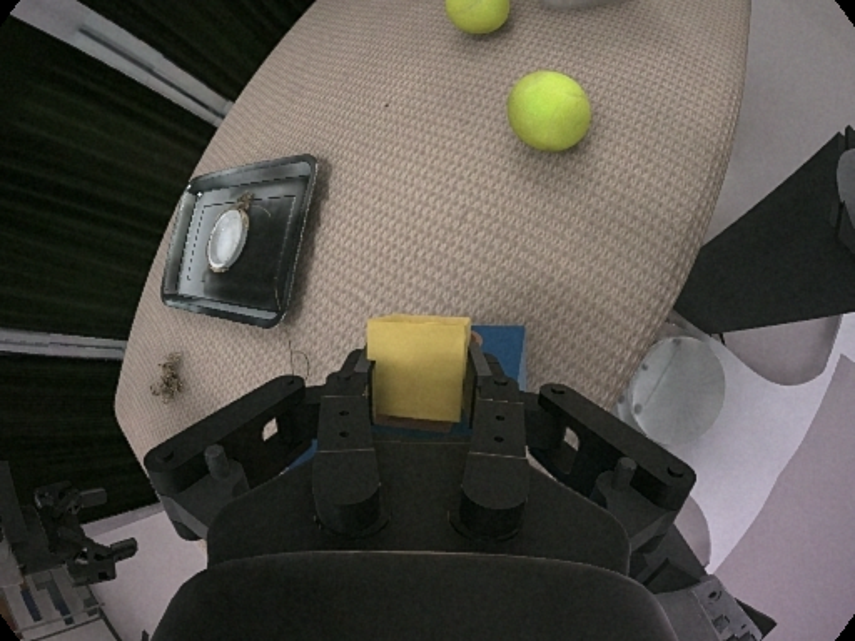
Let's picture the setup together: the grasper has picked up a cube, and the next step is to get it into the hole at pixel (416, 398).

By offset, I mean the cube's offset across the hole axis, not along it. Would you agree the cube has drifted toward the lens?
Yes

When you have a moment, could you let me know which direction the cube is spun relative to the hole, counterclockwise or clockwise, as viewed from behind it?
Counterclockwise

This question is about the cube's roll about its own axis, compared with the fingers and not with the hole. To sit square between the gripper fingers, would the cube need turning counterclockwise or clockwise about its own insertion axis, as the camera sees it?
Counterclockwise

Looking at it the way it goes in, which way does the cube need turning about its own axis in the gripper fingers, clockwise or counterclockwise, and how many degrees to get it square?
10° counterclockwise

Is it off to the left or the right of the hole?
right

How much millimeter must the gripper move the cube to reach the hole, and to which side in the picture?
1.4 mm to the left

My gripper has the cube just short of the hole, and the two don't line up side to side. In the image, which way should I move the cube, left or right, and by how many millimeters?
Left, 1.4 mm

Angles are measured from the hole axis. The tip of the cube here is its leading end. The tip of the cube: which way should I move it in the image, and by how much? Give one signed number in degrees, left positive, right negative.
-11°

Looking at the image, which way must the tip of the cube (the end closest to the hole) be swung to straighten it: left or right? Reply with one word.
right

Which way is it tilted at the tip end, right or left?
left

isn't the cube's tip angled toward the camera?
yes

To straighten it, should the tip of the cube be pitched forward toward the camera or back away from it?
The tip should be pitched back away from the camera.

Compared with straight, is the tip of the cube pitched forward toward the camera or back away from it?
The tip is pitched forward toward the camera.
